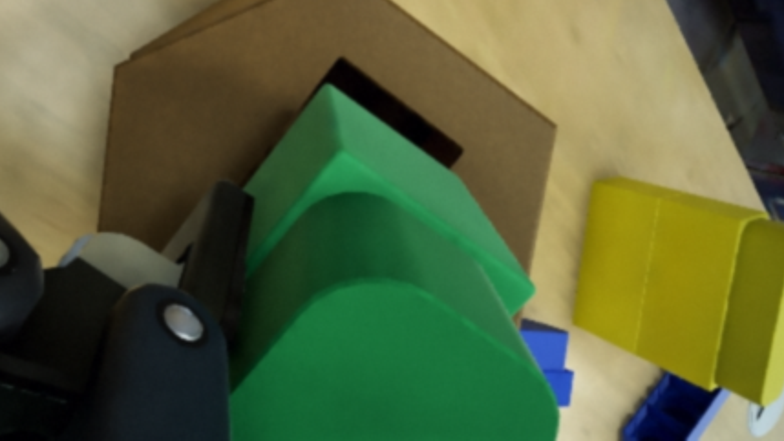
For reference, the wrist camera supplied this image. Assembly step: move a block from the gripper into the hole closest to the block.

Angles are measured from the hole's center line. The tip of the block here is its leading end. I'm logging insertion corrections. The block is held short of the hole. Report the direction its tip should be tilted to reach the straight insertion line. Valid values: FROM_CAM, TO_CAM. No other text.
FROM_CAM

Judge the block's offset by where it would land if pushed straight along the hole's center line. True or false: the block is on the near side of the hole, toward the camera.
False

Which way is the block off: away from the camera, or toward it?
away

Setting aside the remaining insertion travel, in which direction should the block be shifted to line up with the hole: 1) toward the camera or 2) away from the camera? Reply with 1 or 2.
1

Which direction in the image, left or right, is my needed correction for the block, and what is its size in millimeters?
Right, 2.2 mm

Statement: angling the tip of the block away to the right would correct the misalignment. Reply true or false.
true

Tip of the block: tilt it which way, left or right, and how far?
3° to the right

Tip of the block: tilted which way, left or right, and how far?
3° to the left
